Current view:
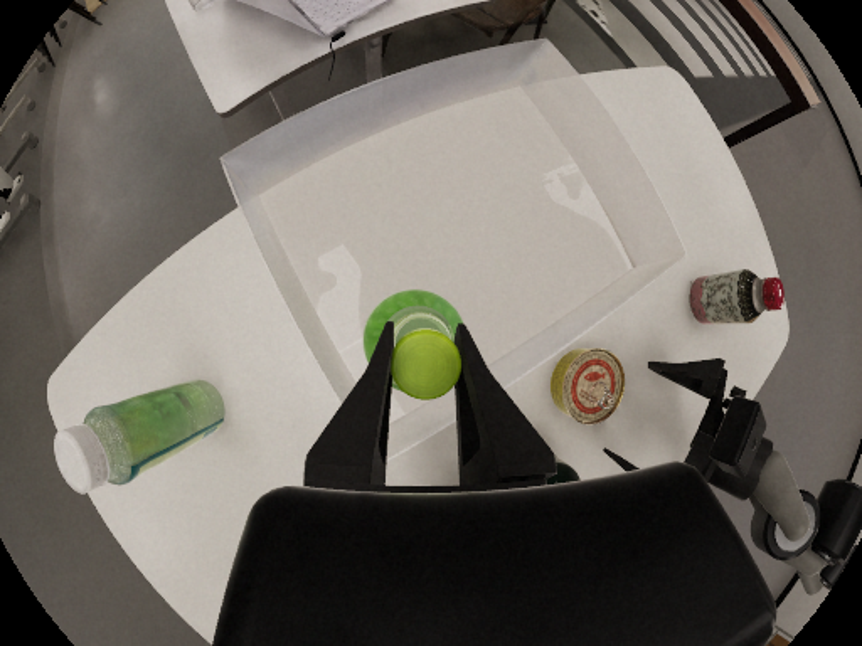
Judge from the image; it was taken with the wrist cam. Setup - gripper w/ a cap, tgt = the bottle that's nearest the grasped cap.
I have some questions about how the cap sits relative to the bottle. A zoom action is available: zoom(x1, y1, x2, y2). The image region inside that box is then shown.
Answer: zoom(360, 300, 530, 470)
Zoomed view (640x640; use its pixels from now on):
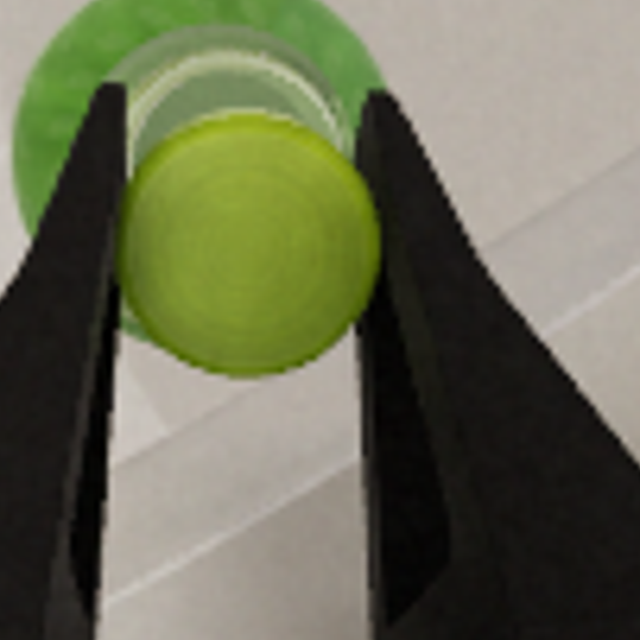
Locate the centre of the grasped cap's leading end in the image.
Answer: (243, 237)
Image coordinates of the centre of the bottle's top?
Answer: (237, 173)
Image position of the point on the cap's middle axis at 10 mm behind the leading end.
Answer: (247, 248)
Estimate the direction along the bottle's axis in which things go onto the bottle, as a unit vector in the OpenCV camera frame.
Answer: [-0.12, 0.02, 0.99]
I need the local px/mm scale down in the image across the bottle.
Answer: 8.3
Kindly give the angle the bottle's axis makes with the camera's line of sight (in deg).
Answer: 6 degrees
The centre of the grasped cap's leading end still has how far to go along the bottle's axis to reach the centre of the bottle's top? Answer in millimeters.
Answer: Hard to tell from nearly end-on: roughly 0 to 7 mm. A side view would settle it.
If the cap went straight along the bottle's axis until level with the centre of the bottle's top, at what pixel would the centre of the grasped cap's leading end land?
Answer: (240, 234)
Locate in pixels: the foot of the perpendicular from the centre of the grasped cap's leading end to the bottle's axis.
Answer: (240, 175)
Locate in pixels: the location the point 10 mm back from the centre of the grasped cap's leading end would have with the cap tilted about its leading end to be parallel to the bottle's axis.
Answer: (252, 246)
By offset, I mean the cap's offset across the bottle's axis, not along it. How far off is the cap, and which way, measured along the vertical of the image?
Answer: 7.3 mm toward the bottom
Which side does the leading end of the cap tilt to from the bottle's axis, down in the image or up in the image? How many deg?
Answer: Up, 1 degree
